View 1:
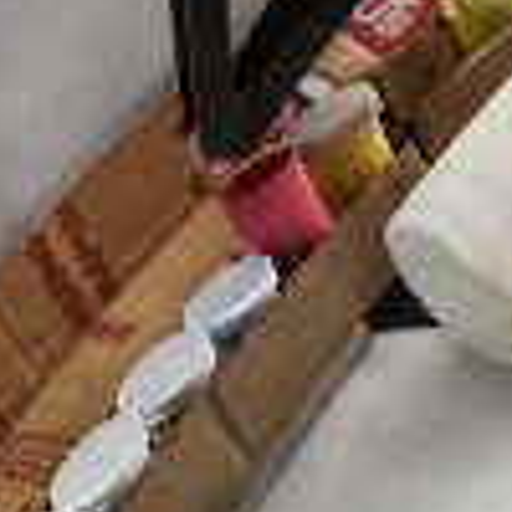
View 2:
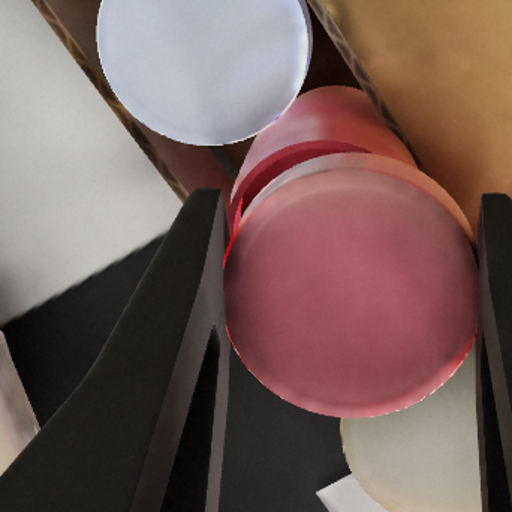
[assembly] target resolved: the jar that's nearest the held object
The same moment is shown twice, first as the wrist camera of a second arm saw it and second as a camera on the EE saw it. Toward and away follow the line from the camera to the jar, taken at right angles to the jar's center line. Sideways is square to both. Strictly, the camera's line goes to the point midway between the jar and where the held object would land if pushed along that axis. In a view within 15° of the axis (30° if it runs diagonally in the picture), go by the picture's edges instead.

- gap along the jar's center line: 0.009 m
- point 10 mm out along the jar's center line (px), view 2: [321, 260]
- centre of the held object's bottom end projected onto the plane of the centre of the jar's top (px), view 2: [356, 254]
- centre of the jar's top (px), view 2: [324, 237]
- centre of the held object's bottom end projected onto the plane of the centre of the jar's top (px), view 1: [258, 168]
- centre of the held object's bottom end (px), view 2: [355, 275]
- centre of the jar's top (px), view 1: [255, 175]
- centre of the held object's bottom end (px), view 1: [245, 140]
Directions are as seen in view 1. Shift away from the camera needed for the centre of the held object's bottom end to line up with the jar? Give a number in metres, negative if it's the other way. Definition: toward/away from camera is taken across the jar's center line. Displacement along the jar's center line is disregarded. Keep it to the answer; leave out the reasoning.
-0.004
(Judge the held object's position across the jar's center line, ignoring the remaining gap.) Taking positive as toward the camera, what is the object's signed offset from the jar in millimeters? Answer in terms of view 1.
-4 mm
